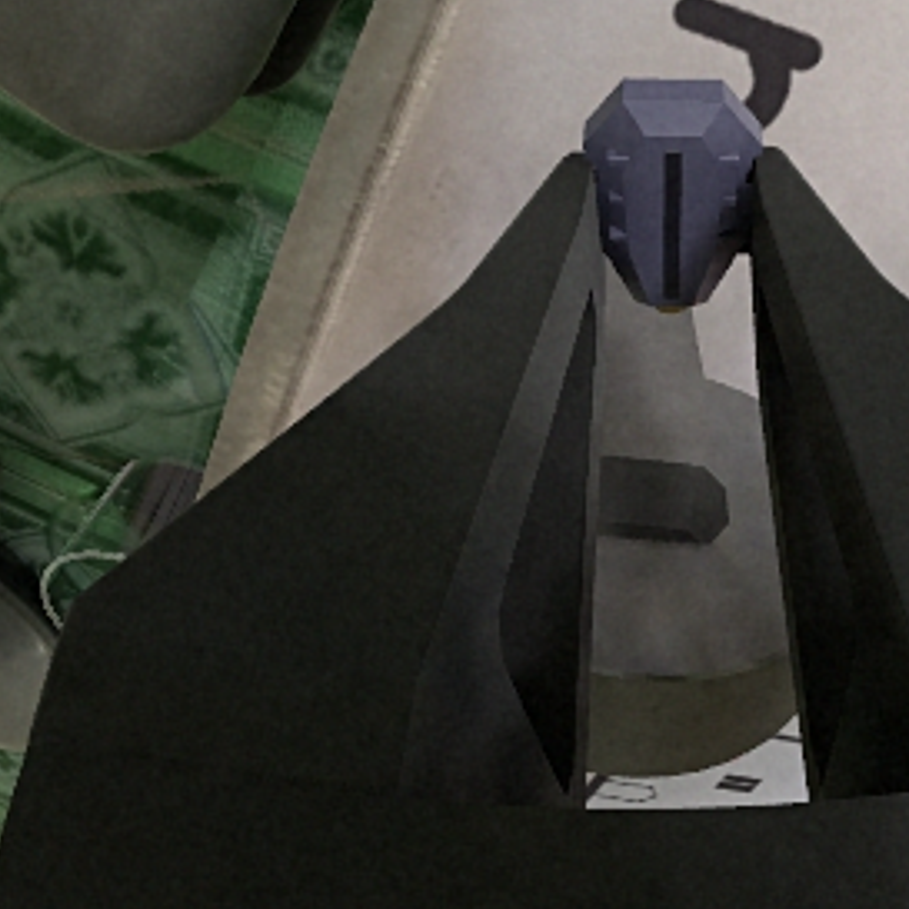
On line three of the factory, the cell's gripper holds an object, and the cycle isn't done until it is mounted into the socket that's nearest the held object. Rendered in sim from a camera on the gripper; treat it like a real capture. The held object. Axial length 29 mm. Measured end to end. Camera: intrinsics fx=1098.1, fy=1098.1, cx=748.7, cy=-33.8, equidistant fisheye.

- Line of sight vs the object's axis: 46 degrees
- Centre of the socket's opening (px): [644, 498]
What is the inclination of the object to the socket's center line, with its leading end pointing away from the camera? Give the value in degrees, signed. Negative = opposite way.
10
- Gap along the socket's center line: 35 mm
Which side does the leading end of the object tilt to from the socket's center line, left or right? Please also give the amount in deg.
Right, 7 degrees
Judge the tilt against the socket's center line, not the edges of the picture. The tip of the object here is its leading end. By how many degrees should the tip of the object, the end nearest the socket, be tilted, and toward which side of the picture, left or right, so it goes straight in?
7° to the left
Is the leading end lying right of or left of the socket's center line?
Left
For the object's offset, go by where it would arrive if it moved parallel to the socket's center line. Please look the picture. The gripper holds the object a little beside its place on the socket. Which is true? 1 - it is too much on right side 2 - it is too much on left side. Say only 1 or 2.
2
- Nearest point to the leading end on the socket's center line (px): [684, 291]
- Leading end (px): [671, 299]
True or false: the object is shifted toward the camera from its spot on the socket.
True
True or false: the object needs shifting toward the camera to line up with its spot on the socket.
False
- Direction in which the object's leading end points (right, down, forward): [-0.05, 0.89, 0.45]
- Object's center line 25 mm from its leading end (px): [672, 120]
